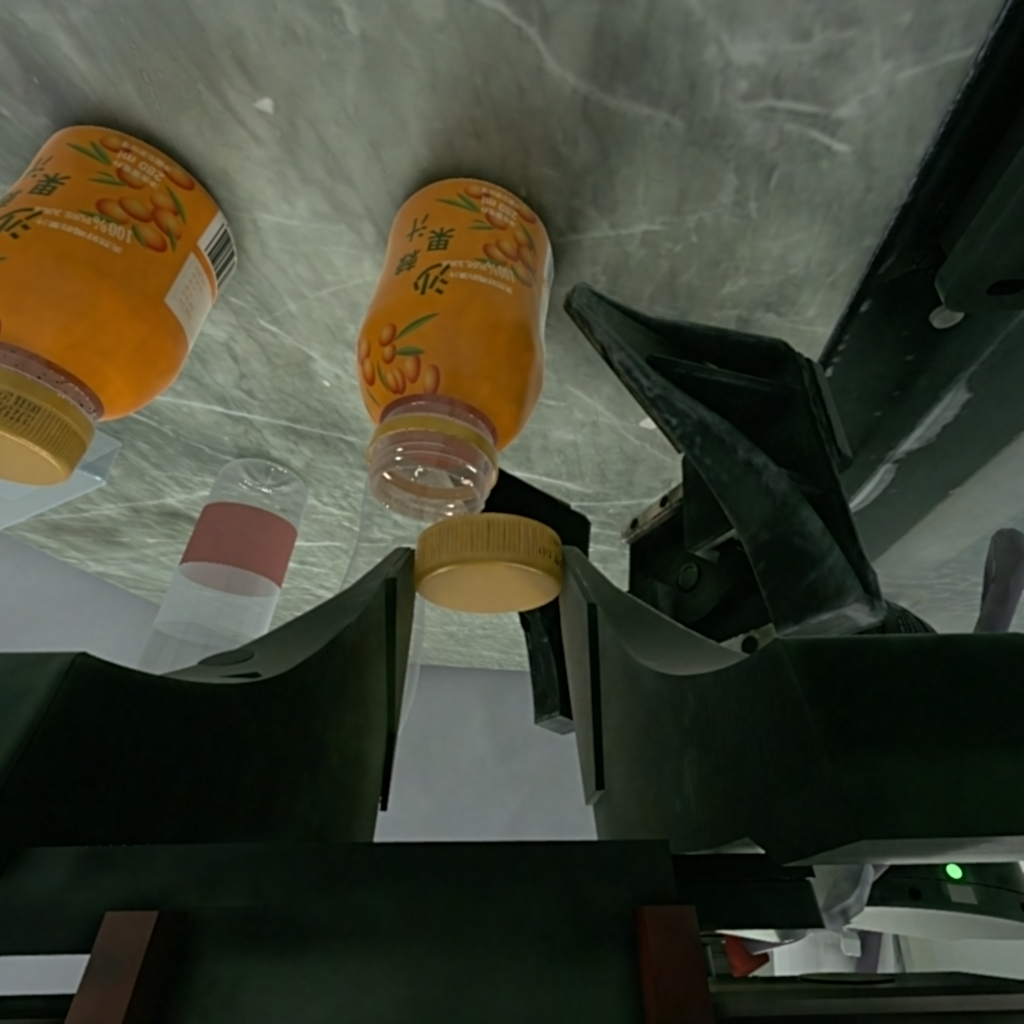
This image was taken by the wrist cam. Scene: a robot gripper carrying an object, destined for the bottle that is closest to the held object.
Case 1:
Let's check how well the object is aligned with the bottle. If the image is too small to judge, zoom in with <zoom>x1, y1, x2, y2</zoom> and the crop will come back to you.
<zoom>320, 340, 690, 710</zoom>
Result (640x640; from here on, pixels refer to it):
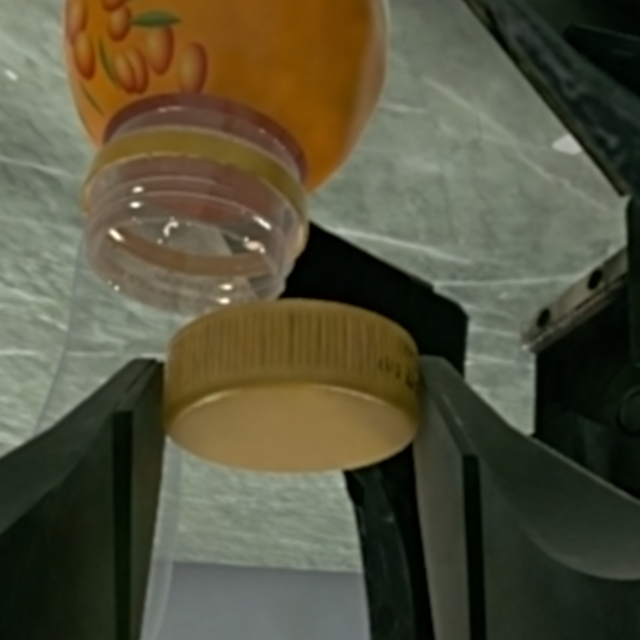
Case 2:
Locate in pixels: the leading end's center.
(292, 360)
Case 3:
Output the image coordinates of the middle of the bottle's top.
(185, 272)
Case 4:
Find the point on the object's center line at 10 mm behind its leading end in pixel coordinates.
(291, 417)
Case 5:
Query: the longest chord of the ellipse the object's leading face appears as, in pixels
252 px
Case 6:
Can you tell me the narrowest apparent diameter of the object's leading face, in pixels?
108 px
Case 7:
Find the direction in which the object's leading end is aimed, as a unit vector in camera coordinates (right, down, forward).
[-0.01, -0.87, 0.49]
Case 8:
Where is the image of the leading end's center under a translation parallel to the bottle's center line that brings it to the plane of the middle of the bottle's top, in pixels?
(302, 274)
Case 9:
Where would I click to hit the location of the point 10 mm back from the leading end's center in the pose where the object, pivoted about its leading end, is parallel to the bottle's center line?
(285, 418)
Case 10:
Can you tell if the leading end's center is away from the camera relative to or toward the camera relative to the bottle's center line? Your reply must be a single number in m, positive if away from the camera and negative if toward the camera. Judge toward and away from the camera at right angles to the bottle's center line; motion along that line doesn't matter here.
-0.0056
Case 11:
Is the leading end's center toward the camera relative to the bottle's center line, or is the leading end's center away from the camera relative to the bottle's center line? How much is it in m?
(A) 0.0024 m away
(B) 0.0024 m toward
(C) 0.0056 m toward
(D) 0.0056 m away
C
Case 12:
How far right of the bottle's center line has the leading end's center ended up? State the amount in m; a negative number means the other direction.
0.0198
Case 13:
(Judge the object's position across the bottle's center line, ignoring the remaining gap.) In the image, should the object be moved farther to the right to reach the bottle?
No
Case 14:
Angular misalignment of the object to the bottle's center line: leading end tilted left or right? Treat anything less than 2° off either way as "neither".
left
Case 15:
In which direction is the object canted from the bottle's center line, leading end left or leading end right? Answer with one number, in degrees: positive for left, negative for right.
5
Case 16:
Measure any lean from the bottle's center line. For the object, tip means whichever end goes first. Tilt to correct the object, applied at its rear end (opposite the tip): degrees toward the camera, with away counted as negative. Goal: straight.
-2°
